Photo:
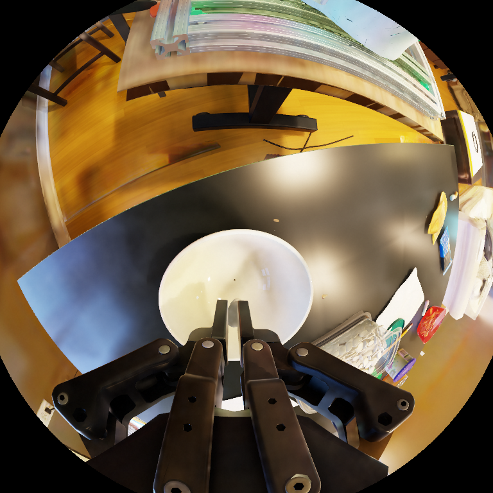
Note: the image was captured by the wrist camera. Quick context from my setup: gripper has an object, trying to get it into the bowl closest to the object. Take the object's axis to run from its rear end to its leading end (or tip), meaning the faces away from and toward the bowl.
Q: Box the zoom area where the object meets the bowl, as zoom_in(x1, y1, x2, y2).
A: zoom_in(70, 150, 360, 440)
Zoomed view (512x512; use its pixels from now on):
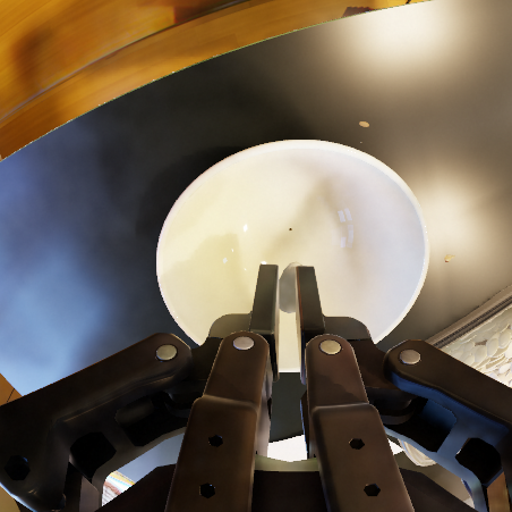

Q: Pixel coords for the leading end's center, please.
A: (291, 286)

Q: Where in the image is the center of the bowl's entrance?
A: (299, 283)

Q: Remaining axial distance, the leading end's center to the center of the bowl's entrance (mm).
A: 7.9 mm

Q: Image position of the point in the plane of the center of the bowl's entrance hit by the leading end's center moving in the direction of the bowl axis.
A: (289, 275)

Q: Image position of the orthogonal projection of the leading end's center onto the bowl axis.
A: (302, 295)

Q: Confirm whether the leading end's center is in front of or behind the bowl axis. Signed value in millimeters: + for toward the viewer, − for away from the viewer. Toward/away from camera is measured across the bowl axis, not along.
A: 5.2

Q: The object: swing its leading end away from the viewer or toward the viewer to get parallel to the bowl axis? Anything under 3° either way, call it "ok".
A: toward

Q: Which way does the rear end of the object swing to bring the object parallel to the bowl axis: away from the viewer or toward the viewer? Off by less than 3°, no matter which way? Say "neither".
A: away
